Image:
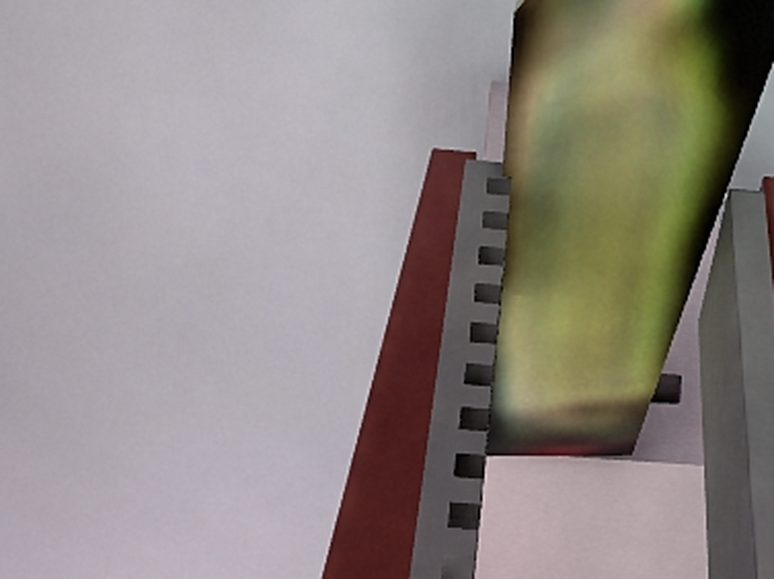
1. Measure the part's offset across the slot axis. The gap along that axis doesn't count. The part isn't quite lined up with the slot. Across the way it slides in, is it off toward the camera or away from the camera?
toward

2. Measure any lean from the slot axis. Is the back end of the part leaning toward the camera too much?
Yes

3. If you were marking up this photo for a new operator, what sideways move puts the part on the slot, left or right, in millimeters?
Right, 4.4 mm
